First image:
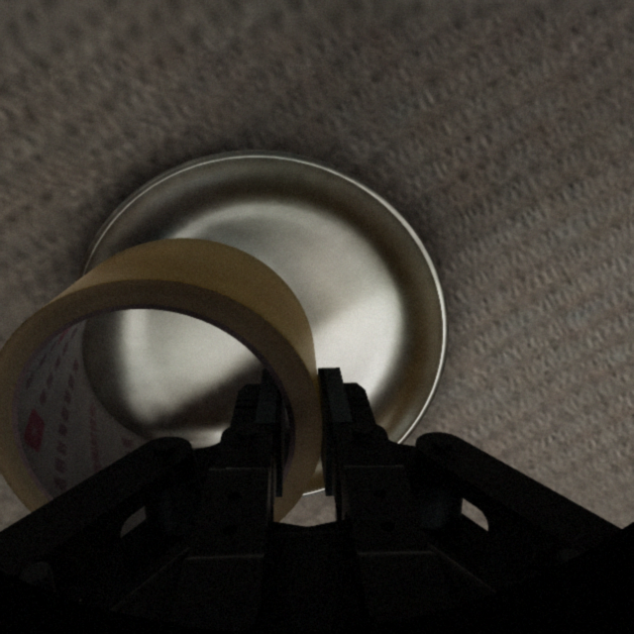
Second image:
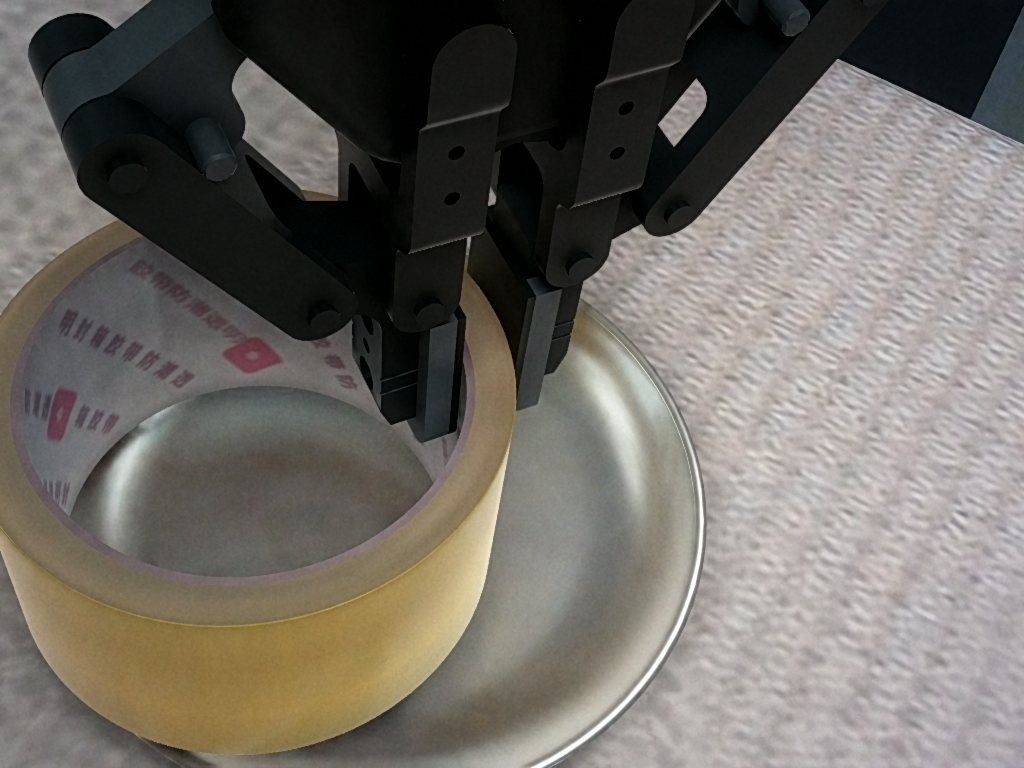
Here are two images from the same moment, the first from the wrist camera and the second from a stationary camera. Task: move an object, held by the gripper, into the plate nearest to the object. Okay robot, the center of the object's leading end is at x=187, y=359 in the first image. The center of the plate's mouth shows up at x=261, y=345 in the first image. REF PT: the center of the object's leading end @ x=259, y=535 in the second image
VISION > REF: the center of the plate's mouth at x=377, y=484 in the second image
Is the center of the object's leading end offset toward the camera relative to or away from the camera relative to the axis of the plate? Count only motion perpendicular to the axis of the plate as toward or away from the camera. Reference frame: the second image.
Toward

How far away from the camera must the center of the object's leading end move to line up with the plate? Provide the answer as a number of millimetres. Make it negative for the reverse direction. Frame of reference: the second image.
+12.2

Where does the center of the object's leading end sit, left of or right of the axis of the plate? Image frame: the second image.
Left

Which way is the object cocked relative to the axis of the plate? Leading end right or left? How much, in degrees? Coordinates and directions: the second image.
1.1 degrees left

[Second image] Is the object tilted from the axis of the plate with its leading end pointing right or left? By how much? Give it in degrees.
1.1 degrees left

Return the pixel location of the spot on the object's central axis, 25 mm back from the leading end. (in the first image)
x=174, y=390

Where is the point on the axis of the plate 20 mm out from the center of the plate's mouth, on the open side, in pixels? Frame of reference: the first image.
x=257, y=368

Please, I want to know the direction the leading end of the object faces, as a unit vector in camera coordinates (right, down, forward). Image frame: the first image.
[-0.05, -0.33, 0.94]

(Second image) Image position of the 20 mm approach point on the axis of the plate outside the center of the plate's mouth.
x=378, y=431

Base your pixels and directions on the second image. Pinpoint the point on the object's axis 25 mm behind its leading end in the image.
x=254, y=467

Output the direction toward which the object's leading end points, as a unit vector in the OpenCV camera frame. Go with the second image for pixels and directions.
[-0.10, 0.59, 0.80]

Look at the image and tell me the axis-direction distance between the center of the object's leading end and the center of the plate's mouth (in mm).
3.2

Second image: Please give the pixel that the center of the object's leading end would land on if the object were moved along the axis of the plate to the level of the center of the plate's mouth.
x=260, y=543

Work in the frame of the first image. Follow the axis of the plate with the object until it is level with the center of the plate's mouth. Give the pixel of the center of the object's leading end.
x=189, y=355

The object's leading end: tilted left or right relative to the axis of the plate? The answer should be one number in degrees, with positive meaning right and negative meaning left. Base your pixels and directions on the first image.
-1.1
